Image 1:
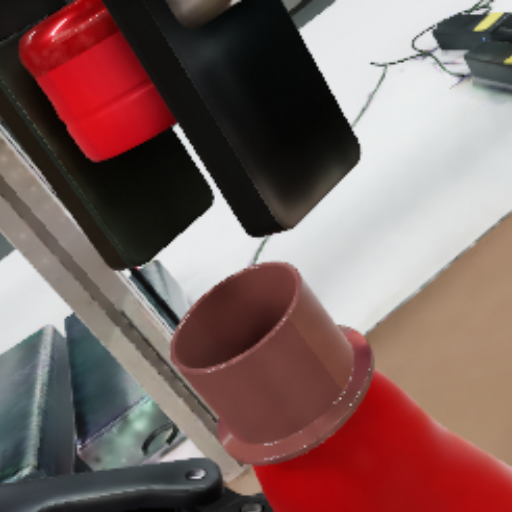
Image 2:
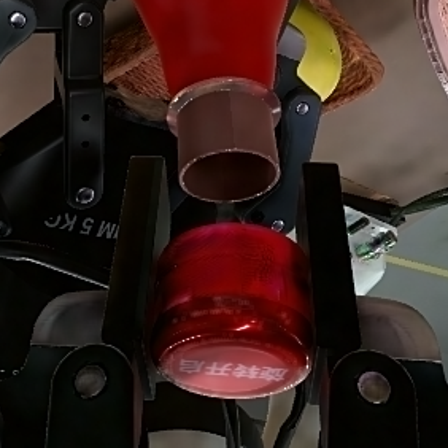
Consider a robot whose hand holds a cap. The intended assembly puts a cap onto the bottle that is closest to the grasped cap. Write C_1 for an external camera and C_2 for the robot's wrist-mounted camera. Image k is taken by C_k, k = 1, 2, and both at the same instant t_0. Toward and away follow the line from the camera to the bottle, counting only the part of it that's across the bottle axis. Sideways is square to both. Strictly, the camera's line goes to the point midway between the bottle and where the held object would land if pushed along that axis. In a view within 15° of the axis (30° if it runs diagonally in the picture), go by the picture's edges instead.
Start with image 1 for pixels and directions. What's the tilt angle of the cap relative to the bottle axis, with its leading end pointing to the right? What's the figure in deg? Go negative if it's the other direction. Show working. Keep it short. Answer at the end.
Leading end at (171, 108)
10 mm back along its center line: (132, 48)
If it were straight, that would be at (130, 51)
The difference has a component of 3.9 px to the right
At about 7.08 px/mm, that's 3.9 / 7.08 = 0.6 mm
Its back end leans asin(0.6 / 10) = 3° that way, so its leading end points to the left
Final answer: -3
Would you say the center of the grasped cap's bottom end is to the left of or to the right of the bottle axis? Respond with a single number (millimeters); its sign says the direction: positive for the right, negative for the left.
10.7
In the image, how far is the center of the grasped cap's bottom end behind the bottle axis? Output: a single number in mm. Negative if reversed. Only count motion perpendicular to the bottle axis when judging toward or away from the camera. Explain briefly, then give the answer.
Image 1: leading end at (171, 108), bottle at (233, 313)
Image 2: leading end at (232, 266), bottle at (229, 177)
Let g be the gap along the axis, d the offset away from image 1's camera, and s the offset to the right in image 1
s ≈ 10.7 mm
In image 1 it looks 29.2 mm out along the axis: 0.88 g + 0.48 d - 0.02 s = 29.2
In image 2 it looks 16.2 mm out along the axis: 0.86 g - 0.33 d - 0.39 s = 16.2
Solving: g = 27.7 mm, d = 10.5 mm
Final answer: 10.5
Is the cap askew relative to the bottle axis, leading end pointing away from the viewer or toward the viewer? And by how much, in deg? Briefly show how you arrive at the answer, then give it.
Leading end at (171, 108)
10 mm back along its center line: (132, 48)
If it were straight, that would be at (130, 51)
The difference has a component of 2.6 px away from the viewer
At about 1.68 px/mm, that's 2.6 / 1.68 = 1.5 mm
Its back end leans asin(1.5 / 10) = 9° that way, so its leading end points toward the viewer
Final answer: 9° toward
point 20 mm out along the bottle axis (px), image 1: (157, 214)
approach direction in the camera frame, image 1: [0.49, 0.70, 0.52]
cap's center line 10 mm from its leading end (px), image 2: (233, 316)
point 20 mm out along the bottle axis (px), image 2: (237, 259)
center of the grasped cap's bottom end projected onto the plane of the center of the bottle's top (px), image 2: (221, 142)
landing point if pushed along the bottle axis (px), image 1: (270, 247)
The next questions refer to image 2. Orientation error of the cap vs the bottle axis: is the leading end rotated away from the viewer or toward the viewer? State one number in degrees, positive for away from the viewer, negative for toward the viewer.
8
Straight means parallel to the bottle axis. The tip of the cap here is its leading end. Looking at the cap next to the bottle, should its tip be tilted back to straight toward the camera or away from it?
Its tip should be tilted back toward the camera.
